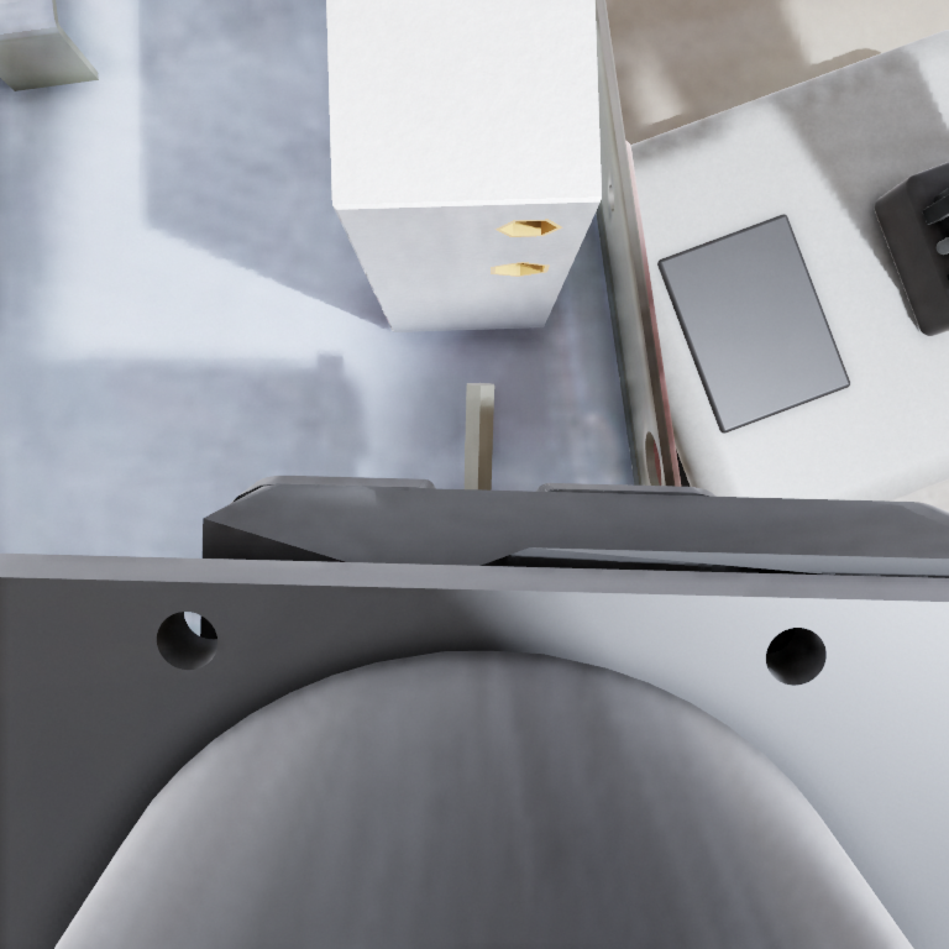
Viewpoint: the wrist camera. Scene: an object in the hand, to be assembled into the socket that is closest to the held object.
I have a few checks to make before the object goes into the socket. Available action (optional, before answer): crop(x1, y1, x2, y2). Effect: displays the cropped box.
crop(320, 170, 660, 510)
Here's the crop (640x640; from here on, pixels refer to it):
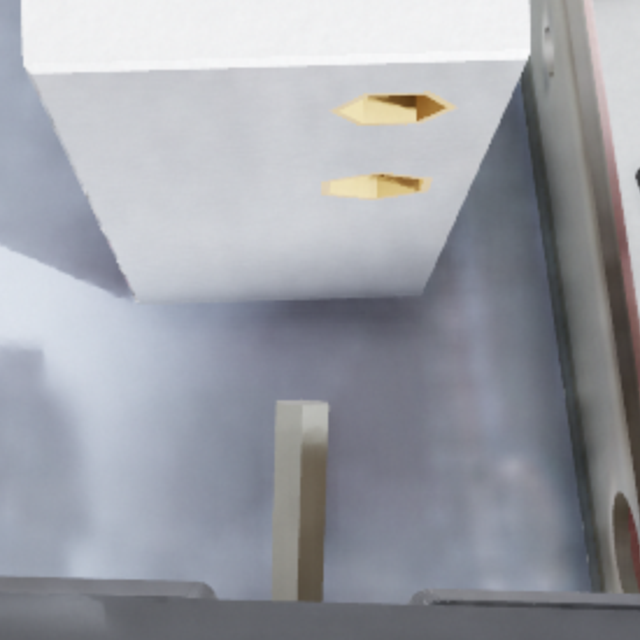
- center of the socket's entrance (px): (375, 186)
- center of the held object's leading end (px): (302, 402)
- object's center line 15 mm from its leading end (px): (295, 566)
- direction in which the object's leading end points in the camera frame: [0.04, -0.98, -0.19]
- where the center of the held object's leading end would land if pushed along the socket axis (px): (295, 184)

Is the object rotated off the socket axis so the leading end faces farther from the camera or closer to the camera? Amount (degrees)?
closer, 12°

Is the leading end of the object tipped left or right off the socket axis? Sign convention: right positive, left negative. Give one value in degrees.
5

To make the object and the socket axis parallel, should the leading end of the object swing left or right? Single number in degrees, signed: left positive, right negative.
5
